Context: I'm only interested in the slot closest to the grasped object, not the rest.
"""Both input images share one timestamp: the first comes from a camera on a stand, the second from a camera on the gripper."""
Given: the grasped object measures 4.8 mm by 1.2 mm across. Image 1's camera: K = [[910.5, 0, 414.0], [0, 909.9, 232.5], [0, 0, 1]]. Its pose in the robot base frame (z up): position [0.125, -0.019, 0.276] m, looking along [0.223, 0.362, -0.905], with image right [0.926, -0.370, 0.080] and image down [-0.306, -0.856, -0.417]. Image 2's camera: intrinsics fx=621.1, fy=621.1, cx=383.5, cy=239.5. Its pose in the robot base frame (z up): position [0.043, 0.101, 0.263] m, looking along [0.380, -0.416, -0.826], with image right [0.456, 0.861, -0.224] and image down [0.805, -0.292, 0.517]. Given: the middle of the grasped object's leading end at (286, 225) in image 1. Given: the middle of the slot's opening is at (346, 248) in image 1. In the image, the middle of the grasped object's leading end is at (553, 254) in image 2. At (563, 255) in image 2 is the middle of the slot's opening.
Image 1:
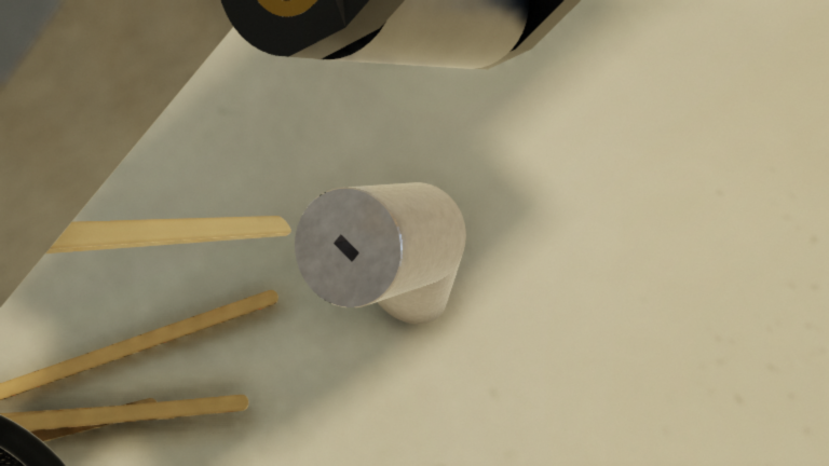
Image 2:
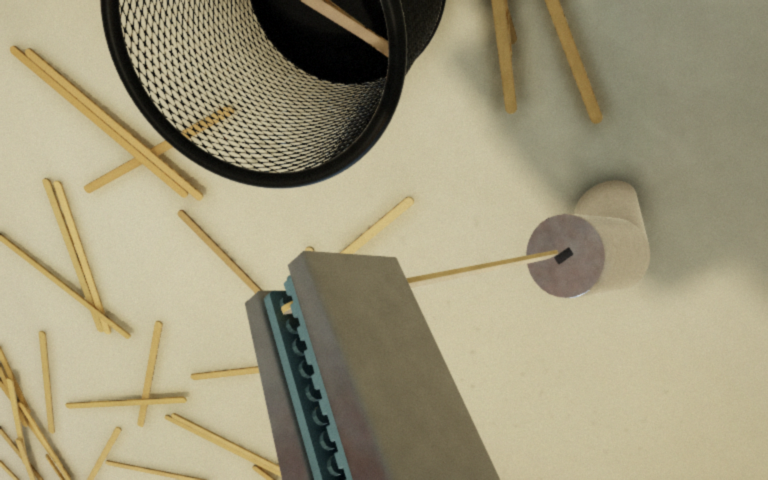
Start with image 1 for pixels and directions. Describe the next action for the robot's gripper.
Tilt the grasped object's tail end 4° further from the camera, pivoting on its leading end. Twist it 8° anticlockwise, as seen from its tail end. Shift the grasped object 7.3 mm toward the bottom of the picture and 1.4 mm nearer to the camera. Then slide it straight in.
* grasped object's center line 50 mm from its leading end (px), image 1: (146, 232)
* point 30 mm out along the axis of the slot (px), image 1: (280, 261)
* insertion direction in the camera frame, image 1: [0.39, -0.08, 0.92]
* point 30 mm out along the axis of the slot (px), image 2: (521, 257)
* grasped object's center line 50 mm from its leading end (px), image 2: (468, 271)
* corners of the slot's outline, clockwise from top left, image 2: (553, 257), (568, 246), (573, 254), (558, 264)
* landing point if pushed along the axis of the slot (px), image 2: (584, 253)
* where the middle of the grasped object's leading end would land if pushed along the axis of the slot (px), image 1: (336, 218)
